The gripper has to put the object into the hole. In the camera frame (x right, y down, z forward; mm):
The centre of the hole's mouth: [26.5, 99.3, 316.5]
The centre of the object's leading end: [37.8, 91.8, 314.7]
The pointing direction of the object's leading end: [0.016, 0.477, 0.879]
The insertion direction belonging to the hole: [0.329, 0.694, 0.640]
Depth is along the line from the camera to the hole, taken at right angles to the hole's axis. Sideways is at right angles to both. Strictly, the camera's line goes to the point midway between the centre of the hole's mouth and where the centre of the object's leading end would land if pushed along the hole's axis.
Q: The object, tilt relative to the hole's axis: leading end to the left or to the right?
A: Left
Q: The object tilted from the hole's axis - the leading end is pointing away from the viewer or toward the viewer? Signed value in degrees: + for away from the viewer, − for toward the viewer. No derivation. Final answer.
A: +24
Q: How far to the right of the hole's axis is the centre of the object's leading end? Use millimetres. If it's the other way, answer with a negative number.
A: +13
